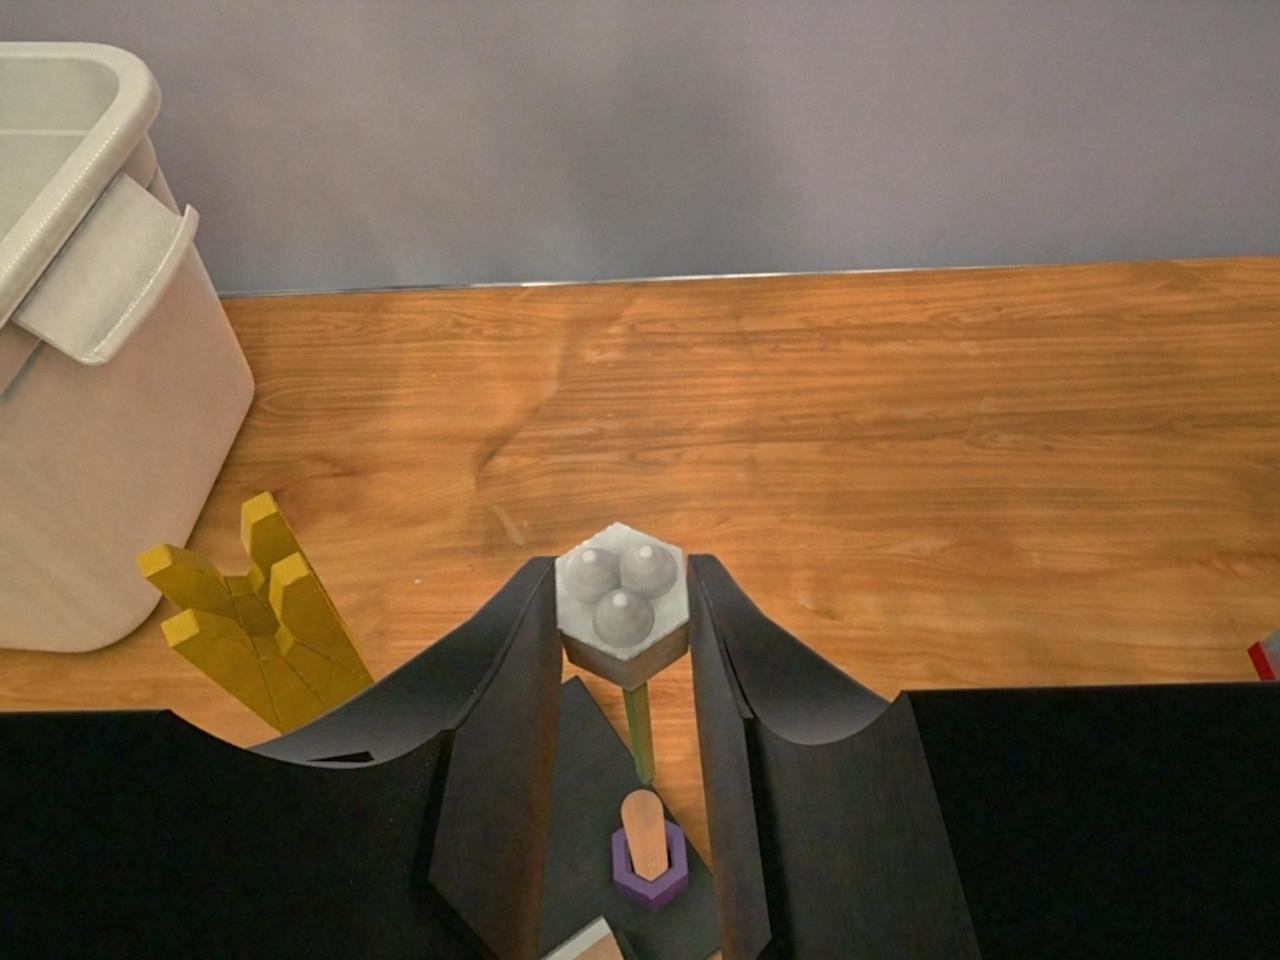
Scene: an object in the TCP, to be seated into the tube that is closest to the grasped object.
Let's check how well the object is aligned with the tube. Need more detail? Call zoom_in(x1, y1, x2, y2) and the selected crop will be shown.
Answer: zoom_in(560, 690, 730, 860)
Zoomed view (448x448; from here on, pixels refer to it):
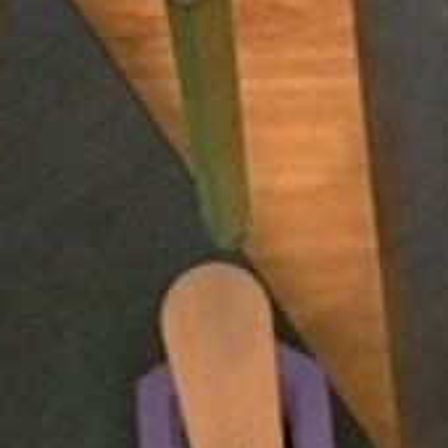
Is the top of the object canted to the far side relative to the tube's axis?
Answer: No
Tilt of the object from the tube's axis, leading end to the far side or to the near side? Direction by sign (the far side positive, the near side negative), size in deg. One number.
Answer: 7
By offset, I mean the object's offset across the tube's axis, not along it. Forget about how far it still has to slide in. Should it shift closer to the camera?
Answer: Yes
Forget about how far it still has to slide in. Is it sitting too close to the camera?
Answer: No
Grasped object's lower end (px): x=228, y=230
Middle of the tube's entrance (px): x=216, y=318
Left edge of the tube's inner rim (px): x=170, y=325
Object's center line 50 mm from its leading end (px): x=214, y=121
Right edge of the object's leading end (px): x=248, y=227
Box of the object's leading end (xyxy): [209, 210, 248, 251]
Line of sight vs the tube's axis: 16°
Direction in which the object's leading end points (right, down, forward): [0.03, 0.49, 0.87]
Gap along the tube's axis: 24 mm
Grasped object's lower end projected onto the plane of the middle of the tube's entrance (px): x=237, y=295
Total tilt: 7°
